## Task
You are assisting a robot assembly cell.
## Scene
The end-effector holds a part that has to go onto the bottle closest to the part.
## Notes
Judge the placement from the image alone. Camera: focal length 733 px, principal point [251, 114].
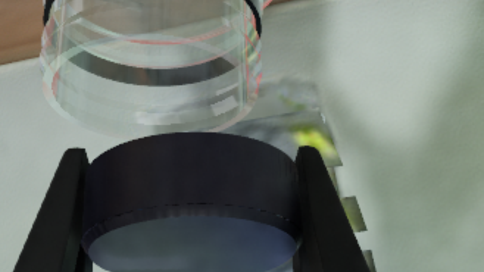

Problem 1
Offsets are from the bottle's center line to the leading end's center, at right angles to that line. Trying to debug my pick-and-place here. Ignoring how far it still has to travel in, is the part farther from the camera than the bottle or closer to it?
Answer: Farther
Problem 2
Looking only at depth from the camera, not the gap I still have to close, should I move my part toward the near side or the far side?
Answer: Toward the near side.
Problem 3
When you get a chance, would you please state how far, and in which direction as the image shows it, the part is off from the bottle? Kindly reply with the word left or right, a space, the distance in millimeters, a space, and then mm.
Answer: right 7.6 mm
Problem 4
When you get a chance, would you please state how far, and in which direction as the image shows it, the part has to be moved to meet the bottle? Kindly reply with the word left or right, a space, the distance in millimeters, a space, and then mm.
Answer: left 7.6 mm
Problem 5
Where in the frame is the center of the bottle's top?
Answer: [151, 95]
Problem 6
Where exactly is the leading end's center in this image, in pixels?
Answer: [192, 180]
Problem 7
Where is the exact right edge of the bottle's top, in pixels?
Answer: [258, 97]
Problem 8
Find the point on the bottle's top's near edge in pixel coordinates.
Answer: [149, 33]
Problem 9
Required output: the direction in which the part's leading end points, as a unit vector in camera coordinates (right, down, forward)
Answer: [-0.05, -0.88, 0.48]
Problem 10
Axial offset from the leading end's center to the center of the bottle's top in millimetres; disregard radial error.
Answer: 9.6 mm
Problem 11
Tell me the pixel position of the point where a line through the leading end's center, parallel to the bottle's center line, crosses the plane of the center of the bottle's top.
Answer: [193, 133]
